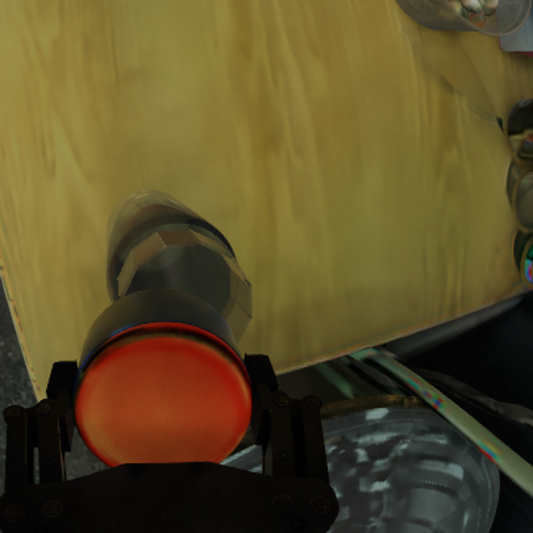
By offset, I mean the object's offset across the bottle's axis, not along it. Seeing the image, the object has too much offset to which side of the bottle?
The left

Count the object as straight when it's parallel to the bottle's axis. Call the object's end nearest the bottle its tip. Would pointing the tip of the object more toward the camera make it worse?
No

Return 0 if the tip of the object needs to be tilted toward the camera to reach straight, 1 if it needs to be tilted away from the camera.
0

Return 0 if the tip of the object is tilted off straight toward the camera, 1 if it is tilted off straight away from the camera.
1

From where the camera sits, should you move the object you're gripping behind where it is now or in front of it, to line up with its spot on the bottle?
In front

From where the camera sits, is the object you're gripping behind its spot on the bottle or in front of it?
Behind

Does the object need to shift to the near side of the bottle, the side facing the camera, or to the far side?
near

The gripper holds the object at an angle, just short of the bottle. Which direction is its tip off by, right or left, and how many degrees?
Right, 4 degrees

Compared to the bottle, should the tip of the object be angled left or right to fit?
Left.

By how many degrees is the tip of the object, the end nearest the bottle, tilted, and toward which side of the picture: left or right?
4° to the right
